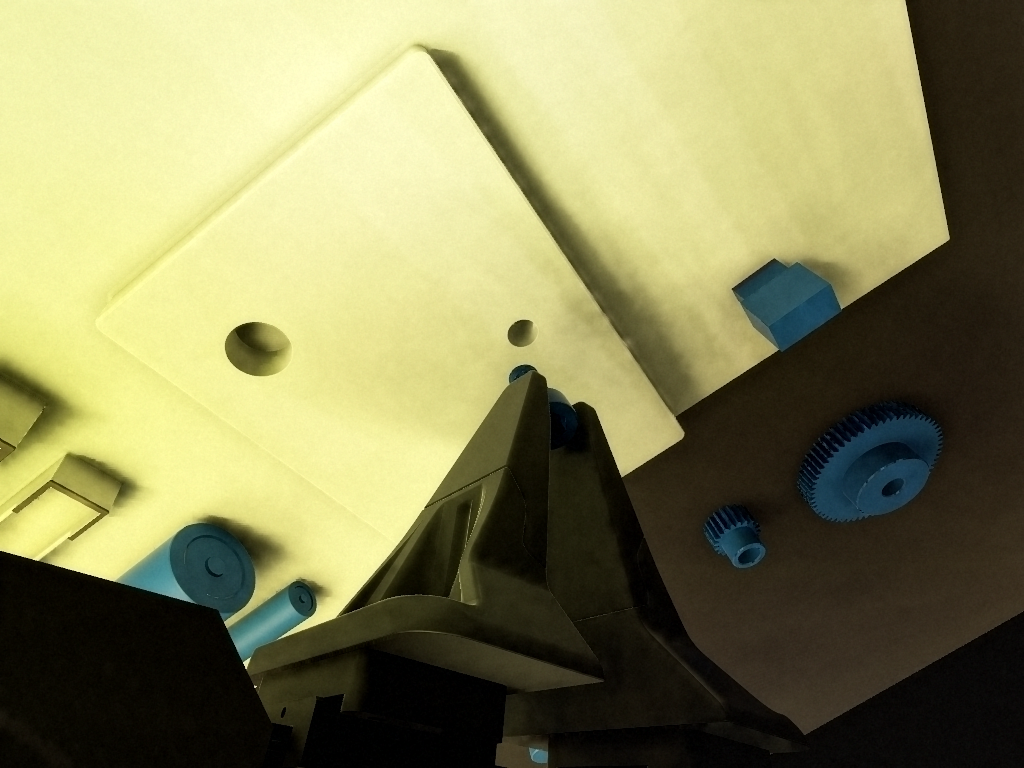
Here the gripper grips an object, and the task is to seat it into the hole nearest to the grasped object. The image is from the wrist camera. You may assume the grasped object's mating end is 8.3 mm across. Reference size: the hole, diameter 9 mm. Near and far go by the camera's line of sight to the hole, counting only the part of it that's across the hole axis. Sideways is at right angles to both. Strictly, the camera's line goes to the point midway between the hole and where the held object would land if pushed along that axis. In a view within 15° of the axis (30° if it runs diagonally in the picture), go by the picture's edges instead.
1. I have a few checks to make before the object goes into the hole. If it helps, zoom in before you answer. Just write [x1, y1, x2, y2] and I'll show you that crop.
[440, 270, 560, 390]
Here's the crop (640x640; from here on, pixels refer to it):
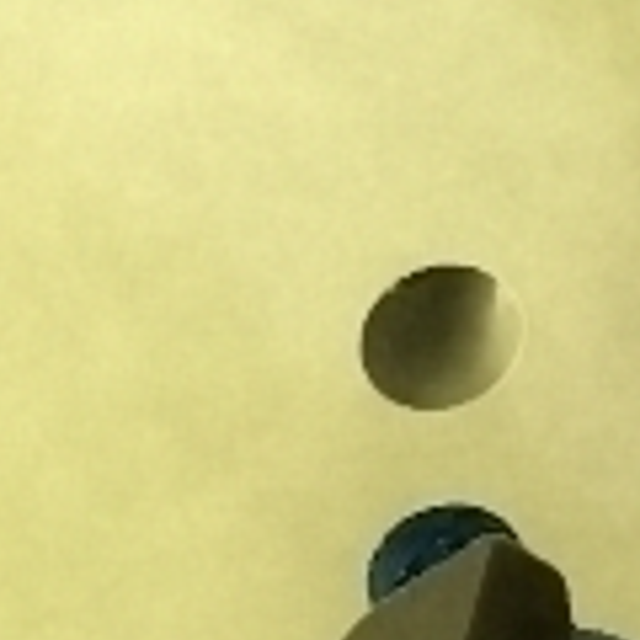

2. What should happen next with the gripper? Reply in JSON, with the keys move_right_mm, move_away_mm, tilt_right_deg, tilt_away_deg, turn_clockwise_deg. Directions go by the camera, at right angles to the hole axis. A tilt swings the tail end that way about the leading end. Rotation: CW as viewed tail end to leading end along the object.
{"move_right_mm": 4.9, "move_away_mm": -1.8, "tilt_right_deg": -4, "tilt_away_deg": 8, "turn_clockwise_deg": 0}
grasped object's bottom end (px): (444, 572)
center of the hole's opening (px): (442, 339)
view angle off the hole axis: 32.0°
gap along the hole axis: 17.7 mm
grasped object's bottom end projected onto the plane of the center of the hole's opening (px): (372, 400)
